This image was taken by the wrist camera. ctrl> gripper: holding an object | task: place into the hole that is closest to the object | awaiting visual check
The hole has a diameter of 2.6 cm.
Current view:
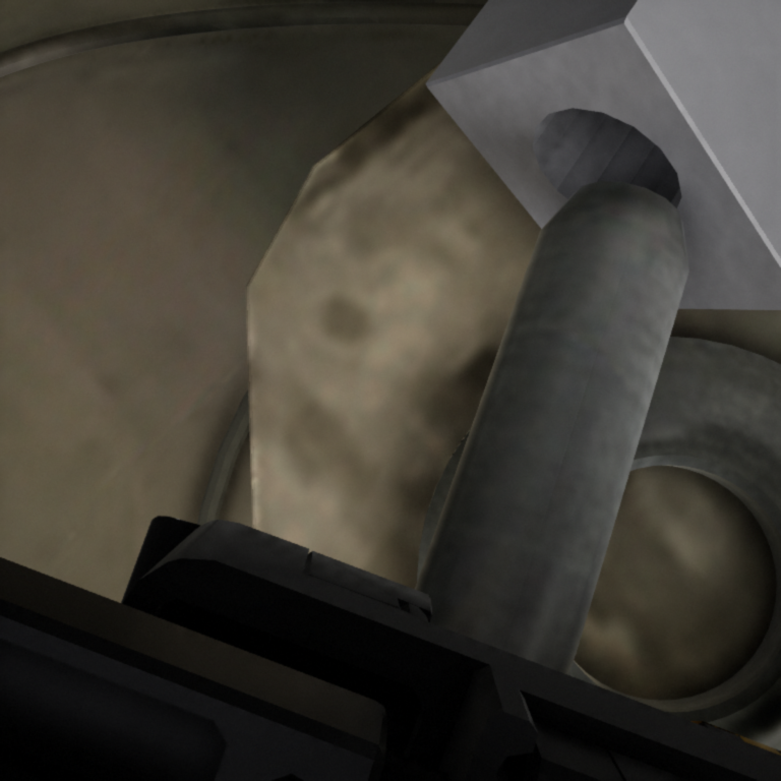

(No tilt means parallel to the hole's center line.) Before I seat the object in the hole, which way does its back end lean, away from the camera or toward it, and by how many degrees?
Away from the camera, by 1.7 degrees.

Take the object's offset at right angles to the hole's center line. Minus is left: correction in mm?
-6.5 mm

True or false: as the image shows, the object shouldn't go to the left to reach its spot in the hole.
False

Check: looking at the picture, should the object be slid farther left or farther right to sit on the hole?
Farther left

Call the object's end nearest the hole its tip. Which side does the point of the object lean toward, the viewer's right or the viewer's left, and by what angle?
The viewer's left, 13.0°

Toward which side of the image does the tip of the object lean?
Left
